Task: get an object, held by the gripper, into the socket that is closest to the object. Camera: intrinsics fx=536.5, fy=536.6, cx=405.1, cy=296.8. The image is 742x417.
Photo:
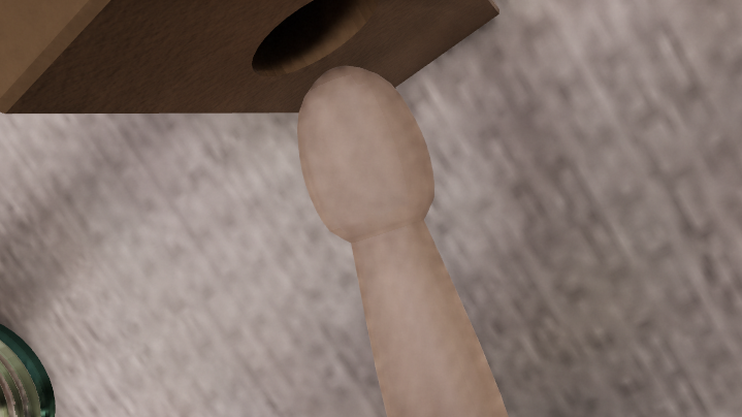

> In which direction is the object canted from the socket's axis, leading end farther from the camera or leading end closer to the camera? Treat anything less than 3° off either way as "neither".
neither
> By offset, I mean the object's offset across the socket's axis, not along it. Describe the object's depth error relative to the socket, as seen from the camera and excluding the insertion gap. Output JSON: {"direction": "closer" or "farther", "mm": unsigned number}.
{"direction": "farther", "mm": 1.7}
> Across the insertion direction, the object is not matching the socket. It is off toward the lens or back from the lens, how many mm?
Back from the lens, 1.7 mm.
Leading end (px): (336, 71)
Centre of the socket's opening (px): (316, 34)
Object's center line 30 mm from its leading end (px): (418, 329)
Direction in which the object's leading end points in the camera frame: [-0.30, -0.94, -0.15]
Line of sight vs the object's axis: 75°
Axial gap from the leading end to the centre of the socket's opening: 3.7 mm
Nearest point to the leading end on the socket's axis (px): (334, 66)
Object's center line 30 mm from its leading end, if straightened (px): (469, 307)
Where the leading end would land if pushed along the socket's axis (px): (318, 40)
